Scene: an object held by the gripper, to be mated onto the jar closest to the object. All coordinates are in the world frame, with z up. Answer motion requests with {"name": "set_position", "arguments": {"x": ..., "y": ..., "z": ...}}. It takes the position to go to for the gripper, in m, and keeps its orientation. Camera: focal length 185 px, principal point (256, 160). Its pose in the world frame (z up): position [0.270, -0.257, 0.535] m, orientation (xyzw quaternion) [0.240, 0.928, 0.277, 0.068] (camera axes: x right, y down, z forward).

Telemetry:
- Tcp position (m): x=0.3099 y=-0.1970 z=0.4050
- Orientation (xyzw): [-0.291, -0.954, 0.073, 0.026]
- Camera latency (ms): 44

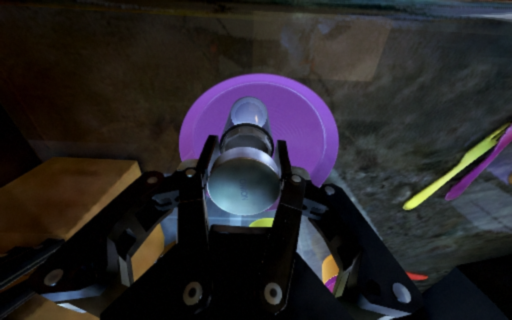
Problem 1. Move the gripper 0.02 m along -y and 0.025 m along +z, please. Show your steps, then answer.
Now at x=0.3099 y=-0.1970 z=0.4050
Move by x=0.0000 y=-0.0200 z=0.0250
x: 0.3099 + 0.0000 = 0.3099
y: -0.1970 - 0.0200 = -0.2170
z: 0.4050 + 0.0250 = 0.4300
Final answer: {"name": "set_position", "arguments": {"x": 0.3099, "y": -0.2170, "z": 0.4300}}
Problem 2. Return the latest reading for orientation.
[-0.291, -0.954, 0.073, 0.026]
